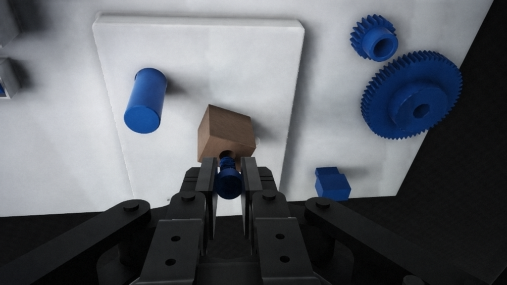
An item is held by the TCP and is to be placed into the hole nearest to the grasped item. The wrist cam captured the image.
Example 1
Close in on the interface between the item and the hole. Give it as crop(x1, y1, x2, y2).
crop(170, 130, 270, 230)
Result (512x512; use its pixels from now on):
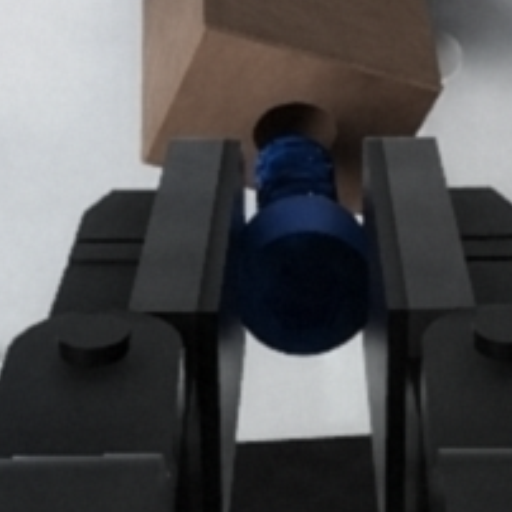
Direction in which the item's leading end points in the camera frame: [-0.11, -0.34, 0.93]
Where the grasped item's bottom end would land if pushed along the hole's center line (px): [292, 145]
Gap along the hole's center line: 3.8 mm
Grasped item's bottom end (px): [294, 169]
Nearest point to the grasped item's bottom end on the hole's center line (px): [296, 157]
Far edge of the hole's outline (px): [297, 164]
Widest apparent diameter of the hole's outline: 84 px
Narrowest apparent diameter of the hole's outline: 62 px
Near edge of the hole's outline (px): [291, 102]
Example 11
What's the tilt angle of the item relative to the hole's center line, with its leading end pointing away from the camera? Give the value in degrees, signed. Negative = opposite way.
19
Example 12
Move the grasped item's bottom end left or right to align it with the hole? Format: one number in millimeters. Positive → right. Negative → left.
0.3
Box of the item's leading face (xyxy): [254, 132, 334, 205]
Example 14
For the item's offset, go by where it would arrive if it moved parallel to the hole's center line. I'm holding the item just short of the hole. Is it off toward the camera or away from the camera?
It's off away from the camera.
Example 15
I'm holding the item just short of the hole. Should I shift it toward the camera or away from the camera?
I should shift it toward the camera.
